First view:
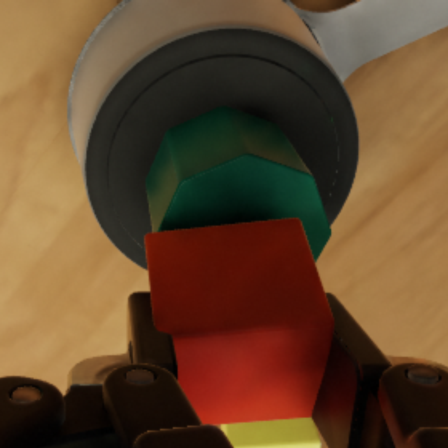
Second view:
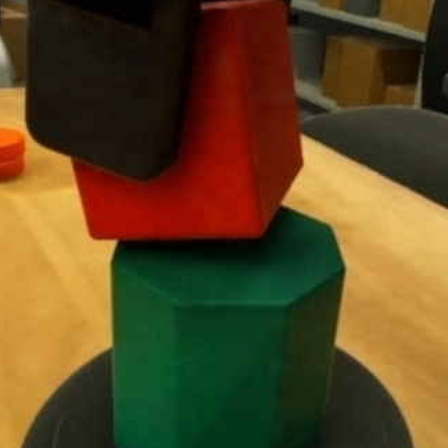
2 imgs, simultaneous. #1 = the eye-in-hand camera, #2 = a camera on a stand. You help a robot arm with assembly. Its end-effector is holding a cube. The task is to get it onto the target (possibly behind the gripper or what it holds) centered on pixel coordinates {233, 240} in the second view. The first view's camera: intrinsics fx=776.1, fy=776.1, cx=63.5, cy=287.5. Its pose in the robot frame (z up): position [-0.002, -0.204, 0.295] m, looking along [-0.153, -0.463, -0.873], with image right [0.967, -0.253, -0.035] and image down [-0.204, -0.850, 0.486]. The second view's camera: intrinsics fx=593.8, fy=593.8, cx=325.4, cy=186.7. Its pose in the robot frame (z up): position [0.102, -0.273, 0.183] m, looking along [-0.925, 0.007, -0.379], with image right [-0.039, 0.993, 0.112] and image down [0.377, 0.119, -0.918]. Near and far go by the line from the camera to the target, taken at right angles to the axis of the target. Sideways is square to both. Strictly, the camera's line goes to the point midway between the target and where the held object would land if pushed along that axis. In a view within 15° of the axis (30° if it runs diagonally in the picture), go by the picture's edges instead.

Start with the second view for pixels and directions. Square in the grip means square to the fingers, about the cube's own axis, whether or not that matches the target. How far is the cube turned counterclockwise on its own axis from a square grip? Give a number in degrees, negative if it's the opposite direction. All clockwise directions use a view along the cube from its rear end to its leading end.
7

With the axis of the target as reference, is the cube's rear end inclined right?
no

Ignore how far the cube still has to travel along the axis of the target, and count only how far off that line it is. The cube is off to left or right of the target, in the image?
Left

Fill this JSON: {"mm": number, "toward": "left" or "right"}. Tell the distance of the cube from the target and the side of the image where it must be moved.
{"mm": 4.4, "toward": "right"}

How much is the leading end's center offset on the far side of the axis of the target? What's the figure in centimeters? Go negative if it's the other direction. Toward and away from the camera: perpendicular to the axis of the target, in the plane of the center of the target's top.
0.70

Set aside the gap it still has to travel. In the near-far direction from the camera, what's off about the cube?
It's too far from the camera.

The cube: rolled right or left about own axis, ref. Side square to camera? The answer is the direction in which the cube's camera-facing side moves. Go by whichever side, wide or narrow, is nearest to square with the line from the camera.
left

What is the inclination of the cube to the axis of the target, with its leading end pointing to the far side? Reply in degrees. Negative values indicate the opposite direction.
-5

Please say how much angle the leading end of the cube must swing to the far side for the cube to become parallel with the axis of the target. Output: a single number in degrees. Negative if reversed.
5
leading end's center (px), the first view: (221, 272)
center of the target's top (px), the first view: (242, 237)
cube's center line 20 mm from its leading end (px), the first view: (234, 334)
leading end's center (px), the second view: (209, 201)
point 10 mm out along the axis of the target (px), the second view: (236, 186)
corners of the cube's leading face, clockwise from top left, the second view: (86, 243), (170, 174), (305, 168), (264, 239)
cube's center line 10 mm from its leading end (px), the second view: (200, 147)
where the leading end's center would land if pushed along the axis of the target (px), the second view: (208, 221)
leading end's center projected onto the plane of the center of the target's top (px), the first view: (219, 264)

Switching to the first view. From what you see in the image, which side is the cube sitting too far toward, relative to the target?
The left

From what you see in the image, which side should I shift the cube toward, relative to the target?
The right

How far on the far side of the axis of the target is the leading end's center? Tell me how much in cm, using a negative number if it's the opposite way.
0.47

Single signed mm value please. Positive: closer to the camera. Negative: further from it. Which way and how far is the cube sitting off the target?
-4.7
